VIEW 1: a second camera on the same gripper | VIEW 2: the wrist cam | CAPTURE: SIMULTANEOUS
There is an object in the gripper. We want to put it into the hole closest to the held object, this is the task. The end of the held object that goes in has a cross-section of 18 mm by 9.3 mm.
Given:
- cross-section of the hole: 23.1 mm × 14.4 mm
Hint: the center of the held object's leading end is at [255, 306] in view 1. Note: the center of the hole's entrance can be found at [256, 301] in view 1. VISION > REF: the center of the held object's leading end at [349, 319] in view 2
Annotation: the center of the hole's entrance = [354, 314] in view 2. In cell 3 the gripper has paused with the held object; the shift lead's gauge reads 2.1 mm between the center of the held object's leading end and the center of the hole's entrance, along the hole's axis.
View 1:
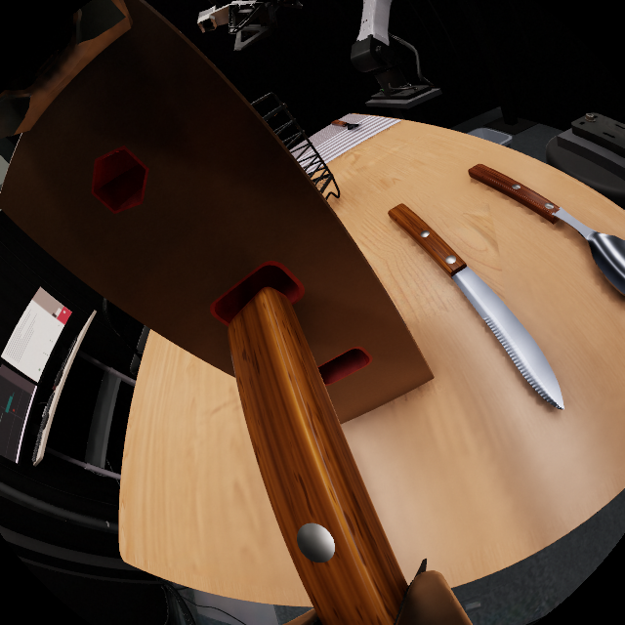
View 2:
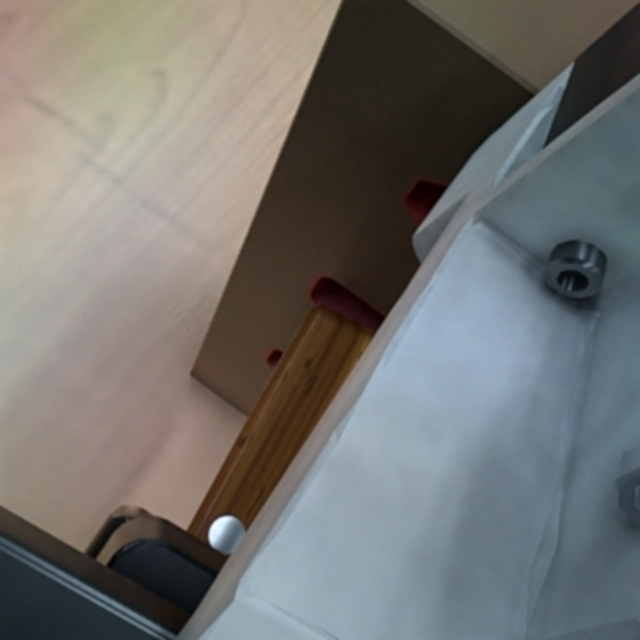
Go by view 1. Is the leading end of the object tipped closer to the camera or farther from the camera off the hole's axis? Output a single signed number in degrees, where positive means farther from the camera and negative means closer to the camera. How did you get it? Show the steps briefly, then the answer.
If it were straight, the object would be seen about 42° from end-on
It's seen about 43° from end-on
Its tail end leans 43 - 42 = 1° farther from the camera, so its leading end points closer to the camera
=> -1

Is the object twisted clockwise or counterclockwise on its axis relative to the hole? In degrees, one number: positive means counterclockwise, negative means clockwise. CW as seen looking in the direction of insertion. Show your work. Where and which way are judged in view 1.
Across its leading end, its midline runs from [237, 324] to [274, 286]
Matched to the hole, that would run from [234, 323] to [277, 288]
So it's rolled about 7° counterclockwise
=> 7

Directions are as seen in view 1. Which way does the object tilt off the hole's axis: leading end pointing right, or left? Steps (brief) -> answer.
Leading end at [255, 306]
50 mm back along its center line: [320, 507]
If it were straight, that would be at [274, 516]
The difference has a component of 46.9 px right
At about 6.13 px/mm, that's 46.9 / 6.13 = 7.7 mm
Its tail end leans asin(7.7 / 50) = 9° that way, so its leading end points left
=> left

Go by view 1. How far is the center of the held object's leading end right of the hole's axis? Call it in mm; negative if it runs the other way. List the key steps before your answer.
Leading end at [255, 306], hole at [256, 301]
Gap along the axis ≈ 2.1 mm
Pushed straight in, it lands at [254, 301]
Its miss has a component of 1.5 px left
Scale that way ≈ 3.69 px/mm
Offset = 1.5 / 3.69 = 0.4 mm
=> -0.4
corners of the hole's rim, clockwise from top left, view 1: [208, 309], [272, 259], [306, 293], [244, 334]
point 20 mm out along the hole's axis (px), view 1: [259, 361]
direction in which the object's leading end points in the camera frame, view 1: [-0.33, -0.68, 0.65]
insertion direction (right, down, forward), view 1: [-0.18, -0.68, 0.71]
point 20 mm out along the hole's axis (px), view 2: [309, 377]
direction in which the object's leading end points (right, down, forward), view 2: [0.46, -0.80, 0.38]
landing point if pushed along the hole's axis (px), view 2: [353, 313]

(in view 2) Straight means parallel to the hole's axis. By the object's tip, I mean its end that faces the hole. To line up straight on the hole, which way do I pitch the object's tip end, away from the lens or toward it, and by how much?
Away from the lens, 7°
